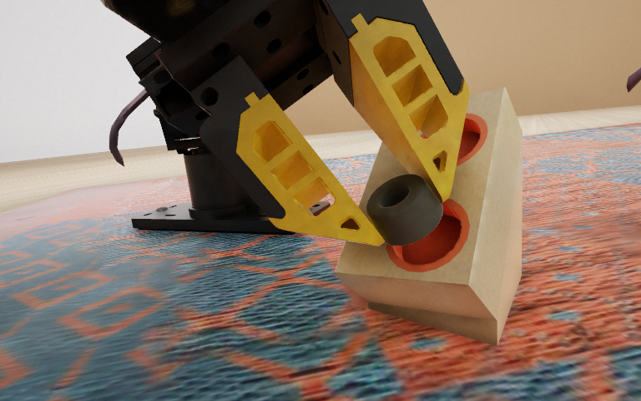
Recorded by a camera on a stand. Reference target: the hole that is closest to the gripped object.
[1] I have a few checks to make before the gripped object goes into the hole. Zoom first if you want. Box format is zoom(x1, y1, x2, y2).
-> zoom(340, 170, 490, 320)
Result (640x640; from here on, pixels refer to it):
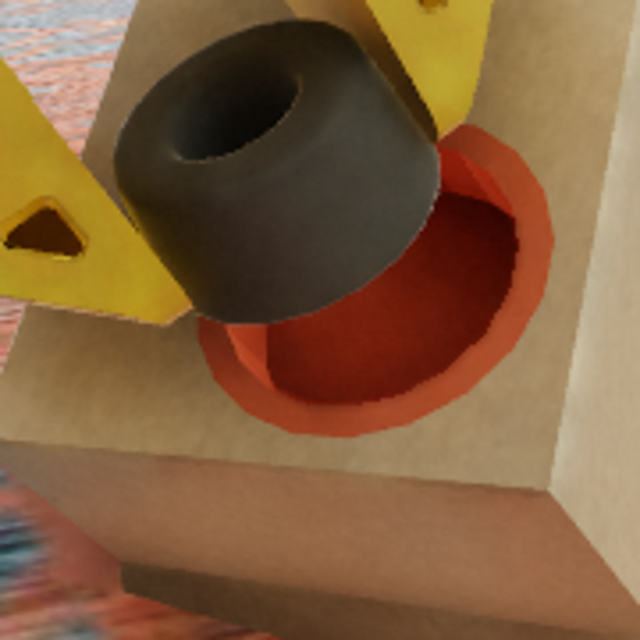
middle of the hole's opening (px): x=363, y=268
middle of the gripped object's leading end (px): x=302, y=221
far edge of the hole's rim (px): x=292, y=181
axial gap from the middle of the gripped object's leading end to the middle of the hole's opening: 6.7 mm
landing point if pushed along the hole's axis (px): x=335, y=262
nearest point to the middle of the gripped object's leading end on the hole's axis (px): x=330, y=227

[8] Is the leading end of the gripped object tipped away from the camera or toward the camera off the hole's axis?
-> toward

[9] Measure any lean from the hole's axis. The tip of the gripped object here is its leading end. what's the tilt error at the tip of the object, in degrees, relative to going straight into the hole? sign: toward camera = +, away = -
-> +11°

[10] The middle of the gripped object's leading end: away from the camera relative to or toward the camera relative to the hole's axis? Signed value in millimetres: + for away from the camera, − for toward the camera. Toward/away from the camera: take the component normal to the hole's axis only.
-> 2.4

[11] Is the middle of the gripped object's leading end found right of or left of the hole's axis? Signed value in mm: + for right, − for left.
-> -1.6

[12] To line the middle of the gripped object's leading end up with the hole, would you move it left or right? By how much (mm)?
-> 1.6 mm right
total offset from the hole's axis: 2.9 mm
